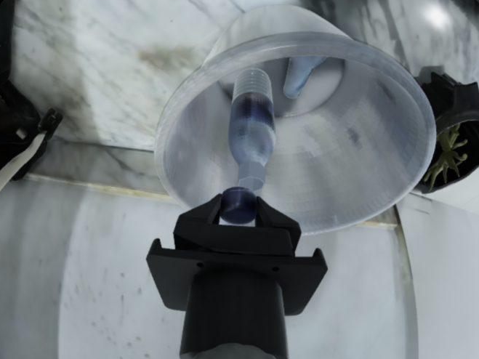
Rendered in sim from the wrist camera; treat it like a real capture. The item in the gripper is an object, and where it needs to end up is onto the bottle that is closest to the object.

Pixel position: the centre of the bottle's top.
(251, 184)
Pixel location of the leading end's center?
(238, 196)
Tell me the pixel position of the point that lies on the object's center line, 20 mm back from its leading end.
(237, 213)
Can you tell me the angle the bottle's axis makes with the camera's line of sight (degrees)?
56.5 degrees
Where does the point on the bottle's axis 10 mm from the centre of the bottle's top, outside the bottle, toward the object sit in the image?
(251, 192)
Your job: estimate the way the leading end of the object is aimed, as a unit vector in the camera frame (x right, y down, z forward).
[0.02, -0.81, 0.58]
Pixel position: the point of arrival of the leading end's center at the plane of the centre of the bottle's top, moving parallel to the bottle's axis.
(239, 179)
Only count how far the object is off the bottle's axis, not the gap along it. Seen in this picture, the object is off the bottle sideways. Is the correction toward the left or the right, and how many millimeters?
Toward the right, 12 mm
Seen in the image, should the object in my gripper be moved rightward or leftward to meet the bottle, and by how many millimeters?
Rightward, 12 mm
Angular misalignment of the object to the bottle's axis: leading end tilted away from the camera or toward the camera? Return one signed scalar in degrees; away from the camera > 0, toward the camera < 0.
5.8
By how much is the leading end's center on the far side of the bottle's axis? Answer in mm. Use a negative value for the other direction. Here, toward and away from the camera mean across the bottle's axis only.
-8
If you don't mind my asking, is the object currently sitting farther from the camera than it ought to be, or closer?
closer
